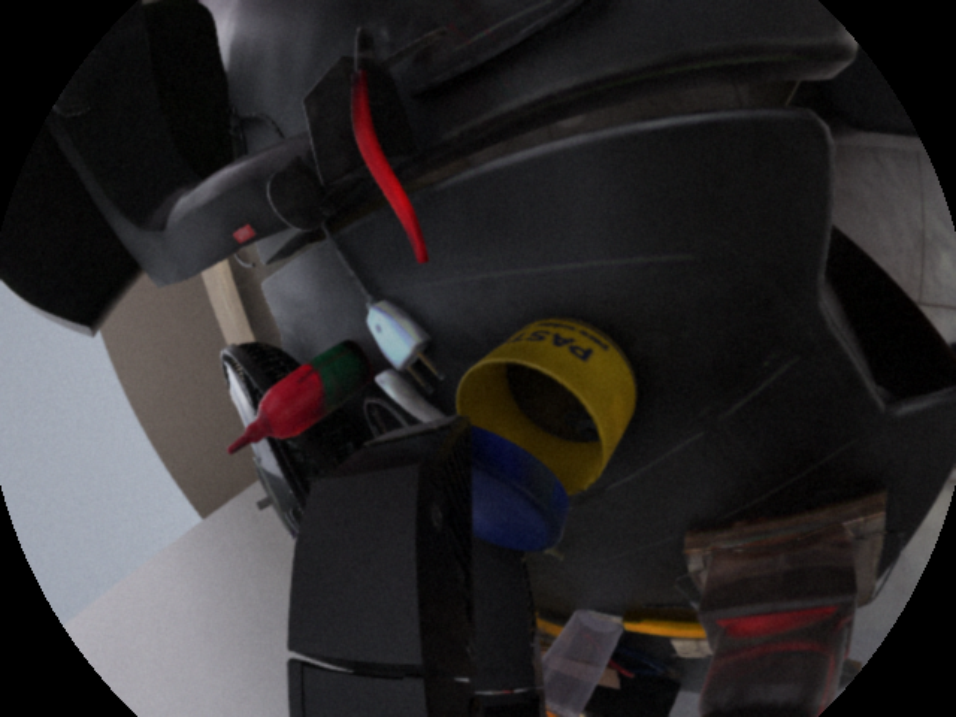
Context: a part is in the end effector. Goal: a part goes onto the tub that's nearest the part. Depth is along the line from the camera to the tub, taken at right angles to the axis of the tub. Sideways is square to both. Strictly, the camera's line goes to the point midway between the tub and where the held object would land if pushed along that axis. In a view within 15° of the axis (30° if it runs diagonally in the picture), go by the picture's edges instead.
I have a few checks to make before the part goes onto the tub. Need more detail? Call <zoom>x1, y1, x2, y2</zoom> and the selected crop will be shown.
<zoom>330, 290, 640, 600</zoom>
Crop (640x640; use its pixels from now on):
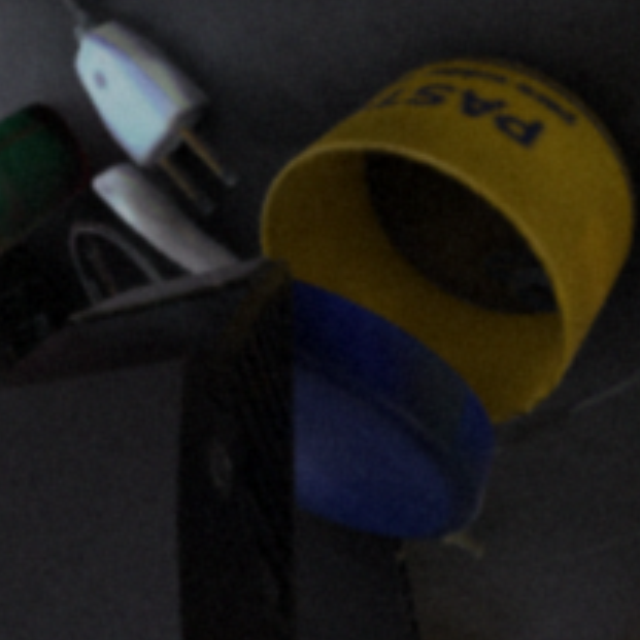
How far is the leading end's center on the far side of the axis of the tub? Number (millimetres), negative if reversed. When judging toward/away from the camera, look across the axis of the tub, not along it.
16.5
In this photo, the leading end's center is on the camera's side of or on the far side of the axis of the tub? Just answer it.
Far side
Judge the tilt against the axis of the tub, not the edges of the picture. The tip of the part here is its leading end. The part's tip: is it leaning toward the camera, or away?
toward
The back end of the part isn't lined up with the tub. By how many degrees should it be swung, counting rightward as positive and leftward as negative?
-9°
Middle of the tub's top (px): x=399, y=301
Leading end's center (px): x=326, y=390
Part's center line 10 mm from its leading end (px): x=301, y=432
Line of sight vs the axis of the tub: 50 degrees
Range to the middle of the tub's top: 13.0 cm
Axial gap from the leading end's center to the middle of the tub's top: 14.8 mm
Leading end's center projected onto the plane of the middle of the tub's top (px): x=367, y=342
